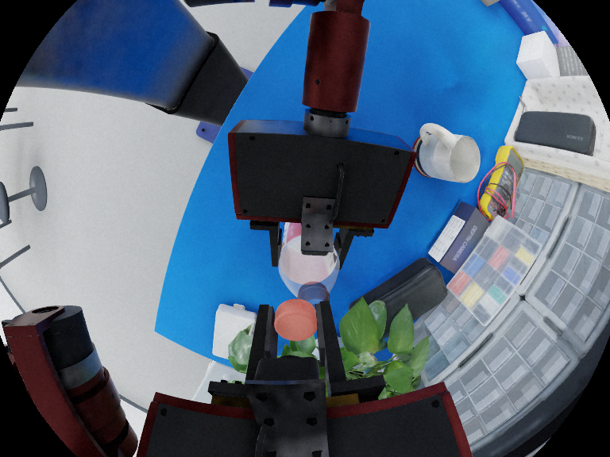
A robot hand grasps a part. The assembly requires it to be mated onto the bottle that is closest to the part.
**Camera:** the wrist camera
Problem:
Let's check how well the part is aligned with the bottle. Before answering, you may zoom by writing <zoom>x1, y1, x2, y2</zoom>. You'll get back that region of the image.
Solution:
<zoom>230, 250, 350, 370</zoom>
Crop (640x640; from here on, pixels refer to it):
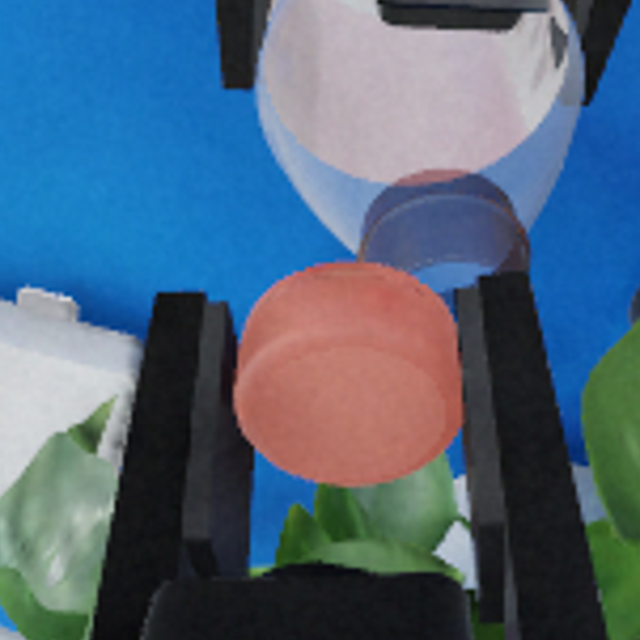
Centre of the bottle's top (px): [451, 318]
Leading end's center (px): [350, 343]
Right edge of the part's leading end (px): [458, 336]
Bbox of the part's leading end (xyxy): [242, 259, 457, 417]
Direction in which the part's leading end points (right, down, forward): [-0.03, -0.32, 0.95]
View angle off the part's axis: 41°
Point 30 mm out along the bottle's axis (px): [469, 462]
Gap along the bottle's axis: 15 mm
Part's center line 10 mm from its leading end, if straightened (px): [351, 393]
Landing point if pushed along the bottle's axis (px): [349, 274]

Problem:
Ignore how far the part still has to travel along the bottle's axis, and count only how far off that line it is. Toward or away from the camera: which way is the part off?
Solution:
Toward the camera

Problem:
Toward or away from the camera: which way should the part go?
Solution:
Away from the camera
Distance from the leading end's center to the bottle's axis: 18 mm
